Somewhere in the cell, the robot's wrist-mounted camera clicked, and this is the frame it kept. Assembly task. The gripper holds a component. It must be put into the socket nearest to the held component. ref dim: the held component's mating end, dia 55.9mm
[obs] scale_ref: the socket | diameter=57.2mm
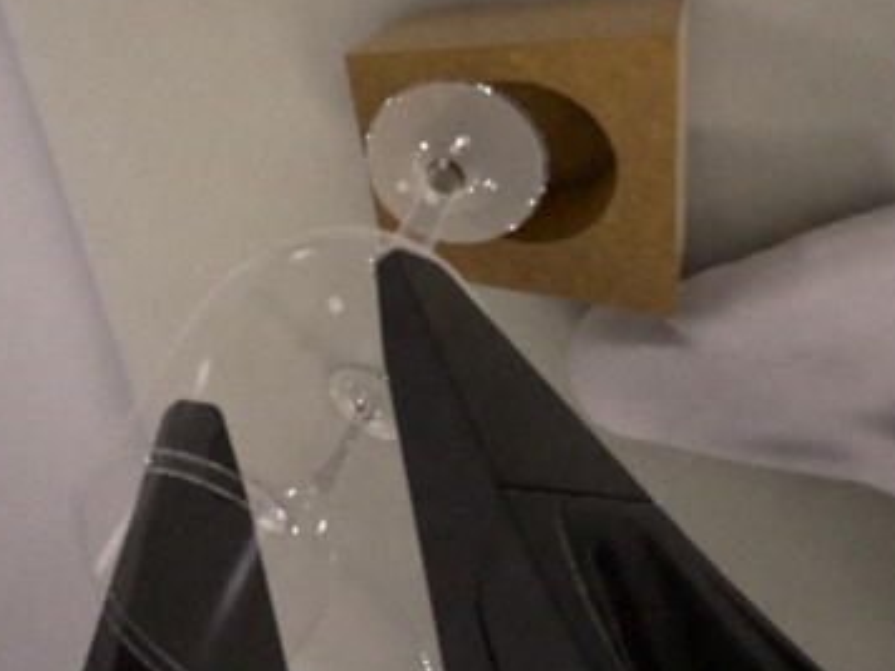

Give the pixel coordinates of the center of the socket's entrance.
(514, 166)
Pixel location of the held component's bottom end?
(451, 162)
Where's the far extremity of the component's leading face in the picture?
(413, 226)
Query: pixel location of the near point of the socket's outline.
(565, 94)
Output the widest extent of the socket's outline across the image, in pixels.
195
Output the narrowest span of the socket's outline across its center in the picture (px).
157
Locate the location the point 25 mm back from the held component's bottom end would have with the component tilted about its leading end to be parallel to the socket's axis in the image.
(421, 202)
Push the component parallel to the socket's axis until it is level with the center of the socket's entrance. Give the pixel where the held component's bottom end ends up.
(462, 147)
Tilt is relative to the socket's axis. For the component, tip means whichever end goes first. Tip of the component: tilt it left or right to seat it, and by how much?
Right by 6°
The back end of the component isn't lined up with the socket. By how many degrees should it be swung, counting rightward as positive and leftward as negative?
-6°
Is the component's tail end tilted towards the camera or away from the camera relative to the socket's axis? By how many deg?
8° towards
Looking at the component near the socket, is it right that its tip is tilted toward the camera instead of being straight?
No
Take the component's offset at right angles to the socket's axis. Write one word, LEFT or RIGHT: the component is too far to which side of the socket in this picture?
LEFT
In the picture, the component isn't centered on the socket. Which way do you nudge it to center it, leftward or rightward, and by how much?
Rightward, 16.6 mm
